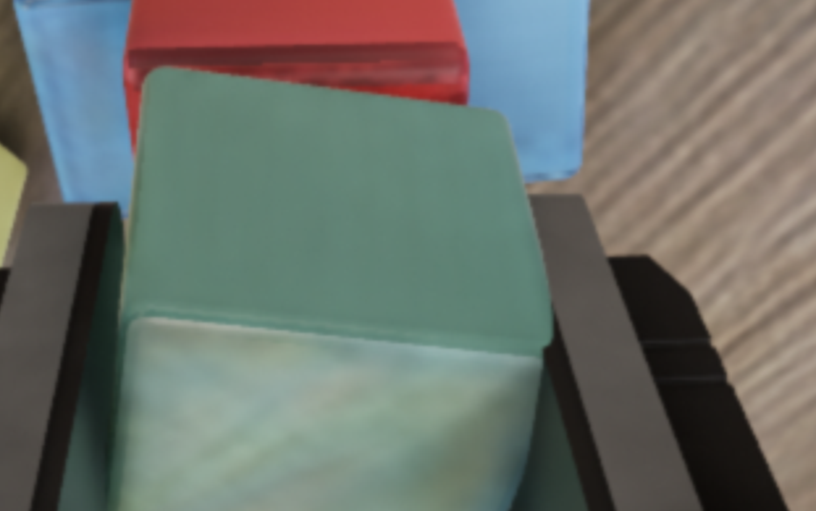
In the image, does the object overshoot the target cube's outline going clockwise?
Yes.

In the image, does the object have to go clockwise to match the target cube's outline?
No.

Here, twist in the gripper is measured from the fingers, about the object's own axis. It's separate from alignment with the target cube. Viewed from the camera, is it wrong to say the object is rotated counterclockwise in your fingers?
Yes

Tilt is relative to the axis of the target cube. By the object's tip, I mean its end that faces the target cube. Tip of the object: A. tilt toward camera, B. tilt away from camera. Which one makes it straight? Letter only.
B

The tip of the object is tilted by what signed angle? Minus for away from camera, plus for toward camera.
+4°
